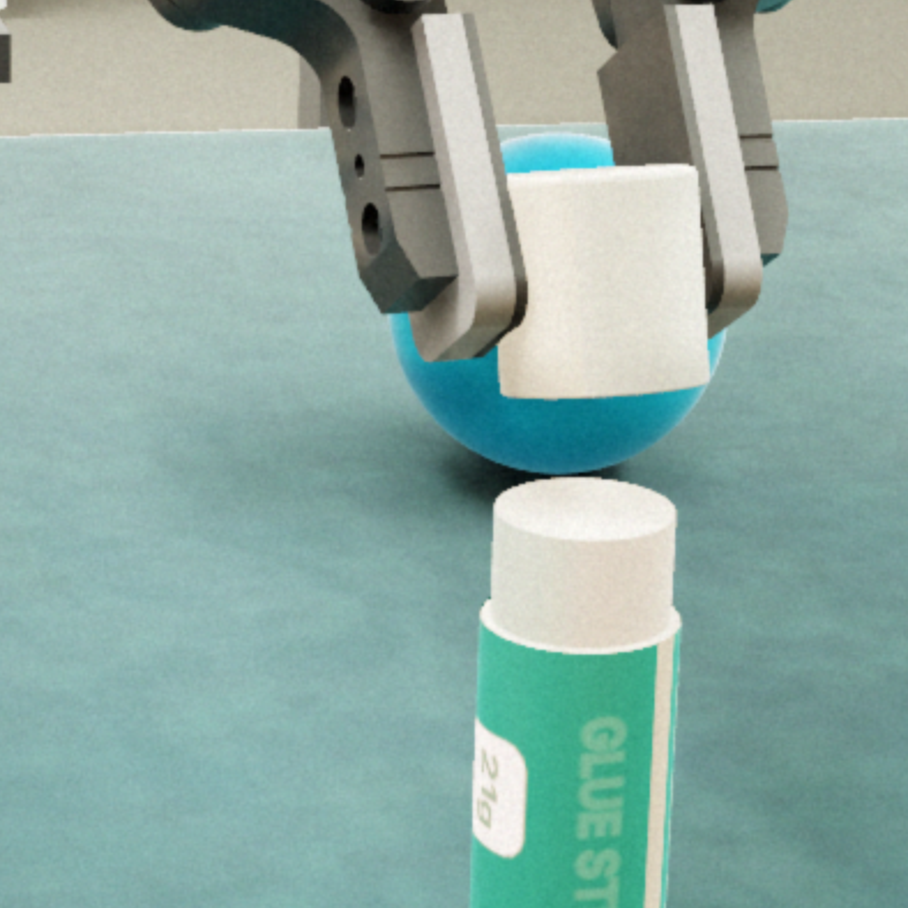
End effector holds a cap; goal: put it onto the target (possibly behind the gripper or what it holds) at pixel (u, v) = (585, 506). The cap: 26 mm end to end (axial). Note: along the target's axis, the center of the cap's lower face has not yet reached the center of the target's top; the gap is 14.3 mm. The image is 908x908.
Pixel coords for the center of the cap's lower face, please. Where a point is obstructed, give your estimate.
(605, 387)
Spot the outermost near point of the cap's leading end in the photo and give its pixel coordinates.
(602, 397)
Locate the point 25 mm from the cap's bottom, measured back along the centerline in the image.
(592, 179)
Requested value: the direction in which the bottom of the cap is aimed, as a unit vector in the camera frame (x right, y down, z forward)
[0.06, 0.99, 0.10]
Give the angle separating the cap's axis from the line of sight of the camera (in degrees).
85°
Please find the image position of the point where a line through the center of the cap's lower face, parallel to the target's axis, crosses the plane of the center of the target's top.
(599, 499)
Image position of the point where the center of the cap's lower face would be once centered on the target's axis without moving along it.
(591, 394)
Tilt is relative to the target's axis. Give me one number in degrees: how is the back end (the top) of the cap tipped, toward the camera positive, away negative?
-13°
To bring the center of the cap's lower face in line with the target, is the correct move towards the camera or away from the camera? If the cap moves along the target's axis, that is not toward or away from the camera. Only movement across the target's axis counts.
Towards
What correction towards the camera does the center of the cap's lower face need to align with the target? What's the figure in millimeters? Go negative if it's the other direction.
3.0
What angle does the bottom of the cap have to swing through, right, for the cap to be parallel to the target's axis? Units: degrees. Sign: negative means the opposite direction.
-6
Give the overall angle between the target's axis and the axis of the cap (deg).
14°
